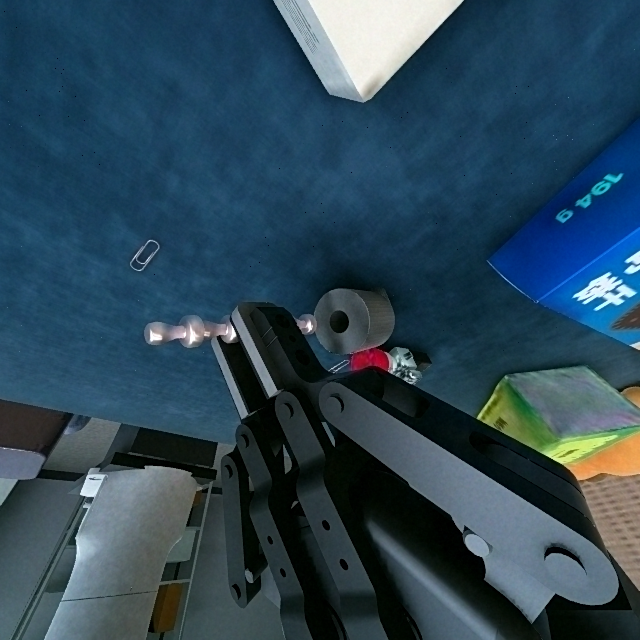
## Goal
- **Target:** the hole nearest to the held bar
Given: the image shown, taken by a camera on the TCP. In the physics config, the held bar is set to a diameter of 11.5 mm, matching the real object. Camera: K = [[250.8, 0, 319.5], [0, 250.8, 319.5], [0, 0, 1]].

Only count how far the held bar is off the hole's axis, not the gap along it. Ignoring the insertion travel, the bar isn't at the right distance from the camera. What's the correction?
Bring it closer to the camera.
